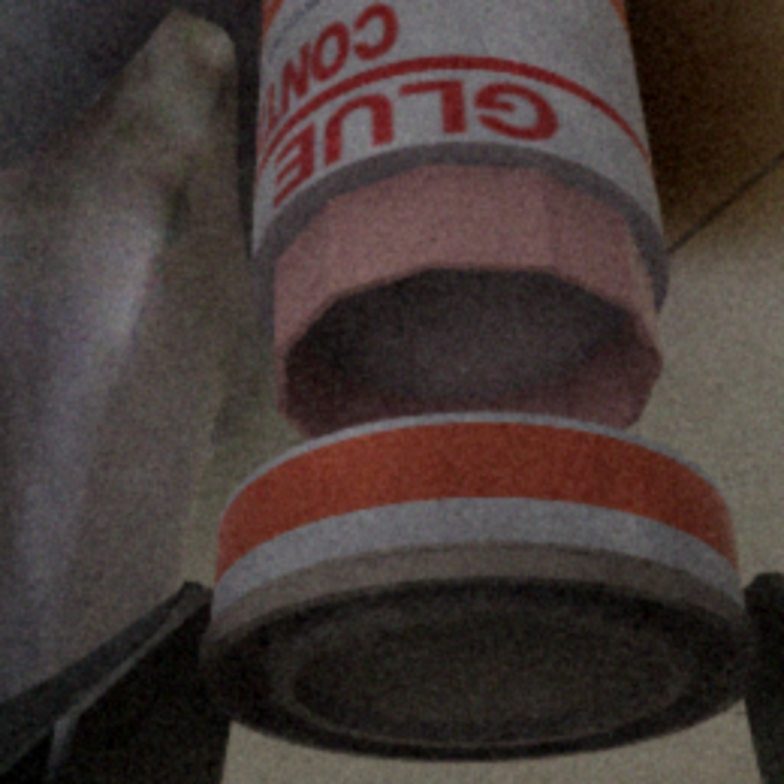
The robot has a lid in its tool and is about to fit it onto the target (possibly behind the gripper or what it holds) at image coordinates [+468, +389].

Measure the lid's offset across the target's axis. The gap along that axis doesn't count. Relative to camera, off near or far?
Near
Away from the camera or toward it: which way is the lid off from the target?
toward
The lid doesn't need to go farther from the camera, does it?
Yes, it does.
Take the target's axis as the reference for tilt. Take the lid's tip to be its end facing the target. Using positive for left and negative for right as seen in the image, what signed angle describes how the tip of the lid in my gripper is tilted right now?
-2°
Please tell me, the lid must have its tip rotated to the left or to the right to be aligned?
To the left.
